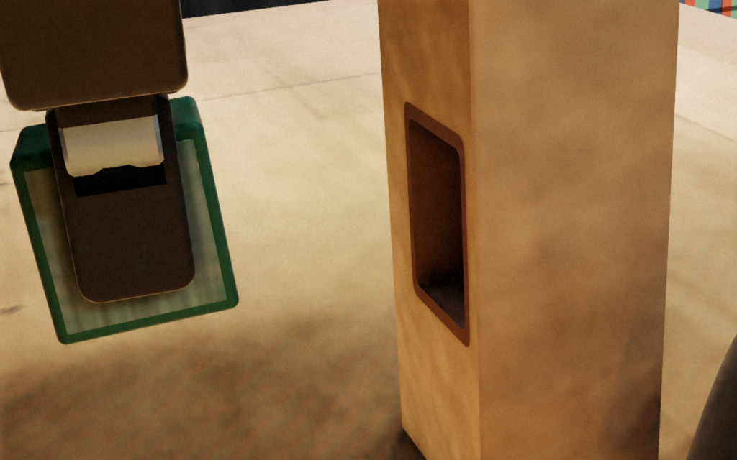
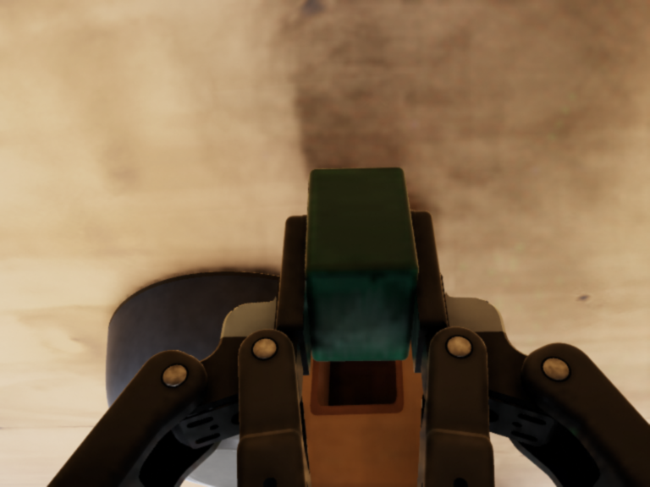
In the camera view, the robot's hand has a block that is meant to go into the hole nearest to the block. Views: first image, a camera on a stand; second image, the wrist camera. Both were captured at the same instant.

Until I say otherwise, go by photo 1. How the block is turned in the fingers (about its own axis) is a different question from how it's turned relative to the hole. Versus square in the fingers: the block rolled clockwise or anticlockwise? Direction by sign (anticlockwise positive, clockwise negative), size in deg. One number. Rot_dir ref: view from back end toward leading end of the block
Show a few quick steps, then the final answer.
Across its leading end, its midline runs from (198, 106) to (235, 285)
Square in the fingers, that would run from (198, 107) to (235, 284)
So it's rolled about 1° anticlockwise
Final answer: 1
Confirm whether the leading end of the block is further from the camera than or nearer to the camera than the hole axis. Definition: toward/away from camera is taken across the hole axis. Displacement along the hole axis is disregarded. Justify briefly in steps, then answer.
Photo 1: leading end at (217, 198), hole at (436, 222)
Photo 2: leading end at (357, 306), hole at (357, 352)
Let g be the gap along the axis, d the offset away from photo 1's camera, and s the offset downward in photo 1
s ≈ -13.4 mm
In photo 1 it looks 42.5 mm out along the axis: 0.94 g + 0.35 d + 0.01 s = 42.5
In photo 2 it looks 3.4 mm across the axis (right is positive): 0.99 d - 0.17 s = 3.4
Solving: g = 44.9 mm, d = 1.1 mm
Final answer: further
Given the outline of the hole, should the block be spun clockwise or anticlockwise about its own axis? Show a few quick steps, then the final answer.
Across its leading end, its midline runs from (198, 106) to (235, 285)
Matched to the hole, that would run from (198, 107) to (234, 283)
So it's rolled about 3° anticlockwise
Final answer: clockwise
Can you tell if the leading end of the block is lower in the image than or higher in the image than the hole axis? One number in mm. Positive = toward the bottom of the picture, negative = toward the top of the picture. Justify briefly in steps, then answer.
Leading end at (217, 198), hole at (436, 222)
Gap along the axis ≈ 45.2 mm
Pushed straight in, it lands at (422, 161)
Its miss has a component of 62.2 px toward the top of the picture
Scale that way ≈ 4.65 px/mm
Offset = 62.2 / 4.65 = 13.4 mm
Final answer: -13.4
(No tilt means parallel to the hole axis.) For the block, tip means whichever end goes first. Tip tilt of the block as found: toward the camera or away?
As found, the tip is tilted 9° toward the camera.
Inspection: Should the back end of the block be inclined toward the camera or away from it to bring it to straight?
The back end should be inclined 9° toward the camera.
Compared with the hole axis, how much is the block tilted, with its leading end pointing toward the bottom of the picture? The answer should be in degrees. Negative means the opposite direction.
-1
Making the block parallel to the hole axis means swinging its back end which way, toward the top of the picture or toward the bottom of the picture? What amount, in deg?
up, 1°
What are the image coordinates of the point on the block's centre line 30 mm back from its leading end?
(68, 229)
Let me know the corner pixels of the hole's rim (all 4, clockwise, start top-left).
(407, 116), (459, 151), (465, 332), (416, 282)
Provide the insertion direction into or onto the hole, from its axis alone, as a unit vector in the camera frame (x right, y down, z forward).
[0.94, -0.18, 0.29]
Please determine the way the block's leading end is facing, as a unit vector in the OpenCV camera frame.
[0.97, -0.21, 0.14]
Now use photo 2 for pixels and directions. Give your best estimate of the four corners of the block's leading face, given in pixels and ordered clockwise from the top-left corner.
(315, 259), (396, 257), (408, 363), (312, 364)
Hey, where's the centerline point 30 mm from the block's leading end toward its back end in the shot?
(358, 230)
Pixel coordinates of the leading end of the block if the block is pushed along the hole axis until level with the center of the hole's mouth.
(374, 382)
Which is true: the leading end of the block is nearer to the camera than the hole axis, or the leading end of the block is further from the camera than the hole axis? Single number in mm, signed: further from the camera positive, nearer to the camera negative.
-12.9
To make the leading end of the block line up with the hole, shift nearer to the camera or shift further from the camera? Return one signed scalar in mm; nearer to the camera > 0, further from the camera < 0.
-12.9
